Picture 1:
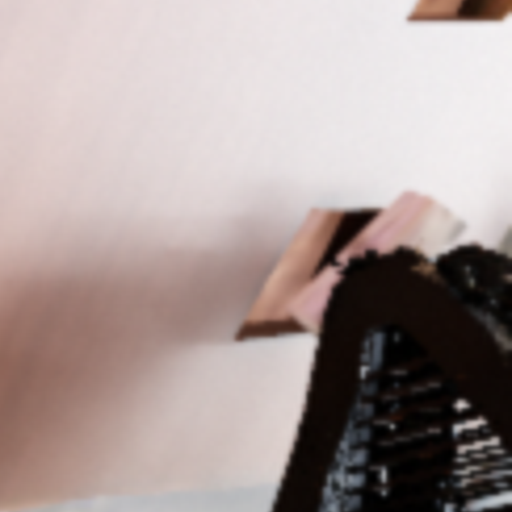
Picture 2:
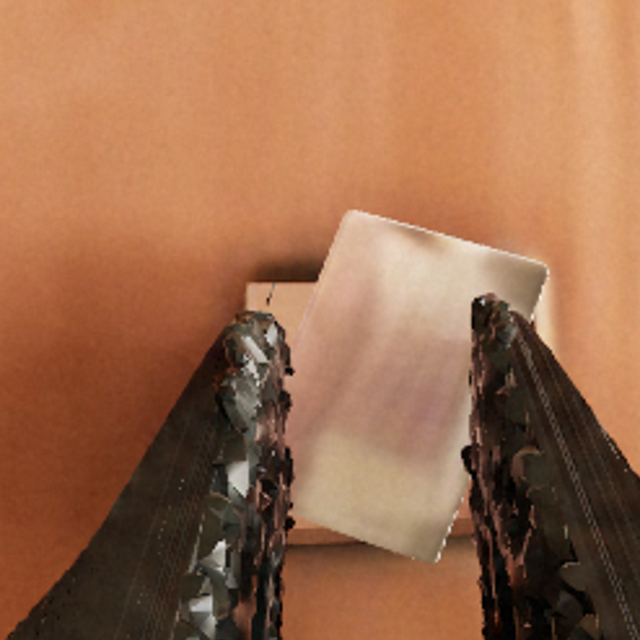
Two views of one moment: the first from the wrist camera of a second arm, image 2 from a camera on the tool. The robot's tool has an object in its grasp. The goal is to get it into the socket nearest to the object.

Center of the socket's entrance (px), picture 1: (317, 272)
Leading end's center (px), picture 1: (360, 262)
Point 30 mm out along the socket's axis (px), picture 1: (471, 313)
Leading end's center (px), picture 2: (388, 375)
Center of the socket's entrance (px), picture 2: (389, 410)
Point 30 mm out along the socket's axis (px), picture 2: (401, 450)
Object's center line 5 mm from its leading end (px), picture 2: (389, 385)
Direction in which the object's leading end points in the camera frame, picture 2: [0.01, -0.06, 1.00]
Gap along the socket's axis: 7 mm
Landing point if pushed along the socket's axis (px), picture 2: (386, 371)
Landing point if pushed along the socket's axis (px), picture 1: (327, 253)

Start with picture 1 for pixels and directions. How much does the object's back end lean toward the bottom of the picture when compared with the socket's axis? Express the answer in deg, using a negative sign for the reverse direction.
7.4

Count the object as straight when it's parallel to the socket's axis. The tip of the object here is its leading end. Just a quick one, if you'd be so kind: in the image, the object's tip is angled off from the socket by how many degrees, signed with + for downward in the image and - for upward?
-7.4°

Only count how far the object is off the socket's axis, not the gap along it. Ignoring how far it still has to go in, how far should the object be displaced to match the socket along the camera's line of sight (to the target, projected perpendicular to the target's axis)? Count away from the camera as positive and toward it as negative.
+1 mm

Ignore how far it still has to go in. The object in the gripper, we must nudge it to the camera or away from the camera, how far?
Away from the camera, 1 mm.

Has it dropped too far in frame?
No

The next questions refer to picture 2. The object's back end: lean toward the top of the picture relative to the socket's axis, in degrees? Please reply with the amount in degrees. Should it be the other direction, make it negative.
-7.3

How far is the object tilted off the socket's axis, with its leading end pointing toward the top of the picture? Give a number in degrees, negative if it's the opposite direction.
7.3

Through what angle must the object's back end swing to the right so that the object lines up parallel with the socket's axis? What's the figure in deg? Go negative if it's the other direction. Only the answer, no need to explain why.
1.0
